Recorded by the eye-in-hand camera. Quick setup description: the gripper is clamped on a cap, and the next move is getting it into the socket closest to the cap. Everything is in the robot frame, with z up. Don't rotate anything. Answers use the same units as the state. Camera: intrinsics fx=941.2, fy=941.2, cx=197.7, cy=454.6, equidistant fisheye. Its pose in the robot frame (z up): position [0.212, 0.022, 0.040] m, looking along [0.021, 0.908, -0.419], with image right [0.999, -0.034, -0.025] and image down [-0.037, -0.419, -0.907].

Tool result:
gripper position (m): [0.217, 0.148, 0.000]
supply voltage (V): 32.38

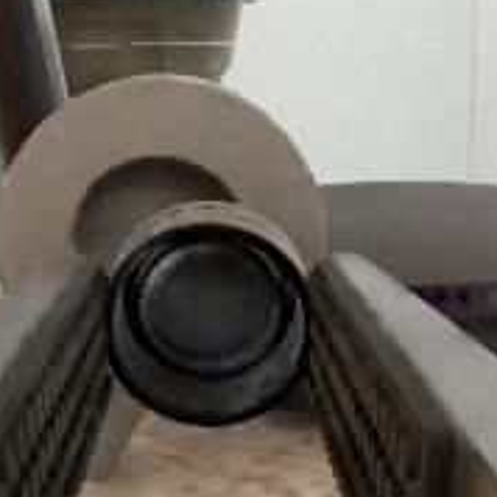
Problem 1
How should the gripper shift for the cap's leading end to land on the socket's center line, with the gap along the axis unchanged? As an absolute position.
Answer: [0.209, 0.148, 0.003]
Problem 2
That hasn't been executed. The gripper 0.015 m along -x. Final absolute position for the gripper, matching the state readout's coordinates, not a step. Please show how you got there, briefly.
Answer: Now at [0.217, 0.148, 0.000]
Move by [-0.015, 0.000, 0.000]
x: 0.217 - 0.015 = 0.202
y: 0.148 + 0.000 = 0.148
z: 0.000 + 0.000 = 0.000
Answer: [0.202, 0.148, 0.000]
